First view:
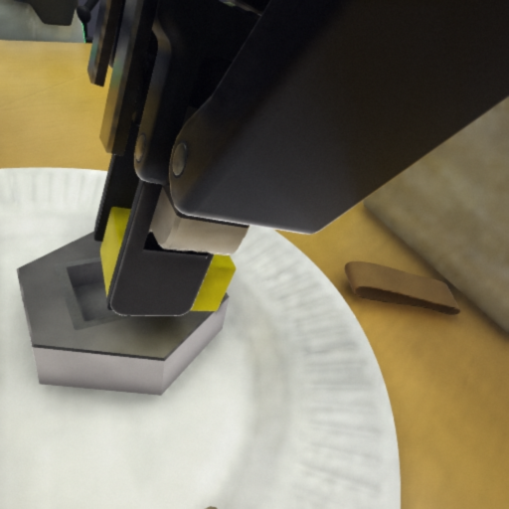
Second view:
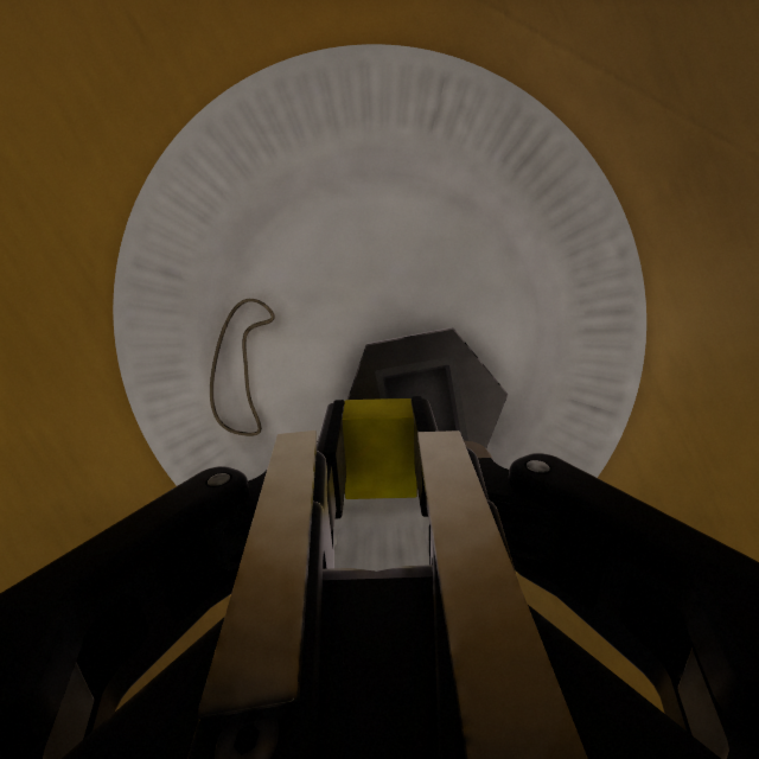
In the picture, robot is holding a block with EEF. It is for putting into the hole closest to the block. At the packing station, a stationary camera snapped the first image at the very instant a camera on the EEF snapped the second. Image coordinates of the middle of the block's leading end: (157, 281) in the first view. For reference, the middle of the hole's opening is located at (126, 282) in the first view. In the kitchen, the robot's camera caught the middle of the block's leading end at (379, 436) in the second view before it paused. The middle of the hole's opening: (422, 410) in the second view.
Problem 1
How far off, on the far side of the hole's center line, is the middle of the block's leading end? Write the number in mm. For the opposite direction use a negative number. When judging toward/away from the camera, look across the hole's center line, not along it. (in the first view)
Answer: -17.4

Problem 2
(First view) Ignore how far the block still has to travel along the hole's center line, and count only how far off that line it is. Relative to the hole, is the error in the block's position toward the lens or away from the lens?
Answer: Toward the lens

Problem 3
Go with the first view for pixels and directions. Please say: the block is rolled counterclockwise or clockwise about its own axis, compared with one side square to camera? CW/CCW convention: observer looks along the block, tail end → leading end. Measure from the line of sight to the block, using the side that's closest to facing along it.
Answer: Counterclockwise

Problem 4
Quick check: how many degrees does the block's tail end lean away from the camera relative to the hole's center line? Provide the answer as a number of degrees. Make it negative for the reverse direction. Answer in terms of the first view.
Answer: 2

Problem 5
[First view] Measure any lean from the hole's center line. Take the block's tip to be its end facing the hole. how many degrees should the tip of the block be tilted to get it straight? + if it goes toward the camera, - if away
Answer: -2°

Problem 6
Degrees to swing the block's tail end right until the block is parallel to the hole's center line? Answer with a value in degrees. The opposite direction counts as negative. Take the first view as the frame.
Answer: -12

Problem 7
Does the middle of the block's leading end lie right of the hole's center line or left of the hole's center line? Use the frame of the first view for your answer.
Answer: Right

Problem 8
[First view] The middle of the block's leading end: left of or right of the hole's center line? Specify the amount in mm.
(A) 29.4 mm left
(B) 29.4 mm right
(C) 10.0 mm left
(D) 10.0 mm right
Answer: D

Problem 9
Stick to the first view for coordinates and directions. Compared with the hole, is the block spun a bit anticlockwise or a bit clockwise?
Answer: clockwise
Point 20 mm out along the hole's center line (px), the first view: (127, 236)
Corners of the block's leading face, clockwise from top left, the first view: (99, 251), (195, 260), (217, 312), (107, 309)
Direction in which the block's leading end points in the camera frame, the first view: [-0.38, 0.80, 0.47]
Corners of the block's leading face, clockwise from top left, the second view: (344, 399), (413, 397), (412, 471), (348, 472)
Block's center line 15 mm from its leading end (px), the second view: (380, 457)
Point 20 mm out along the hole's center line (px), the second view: (429, 421)
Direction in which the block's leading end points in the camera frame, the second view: [-0.01, -0.33, 0.94]
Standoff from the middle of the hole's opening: 15.3 mm
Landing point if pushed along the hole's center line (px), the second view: (379, 426)
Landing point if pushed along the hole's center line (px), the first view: (155, 316)
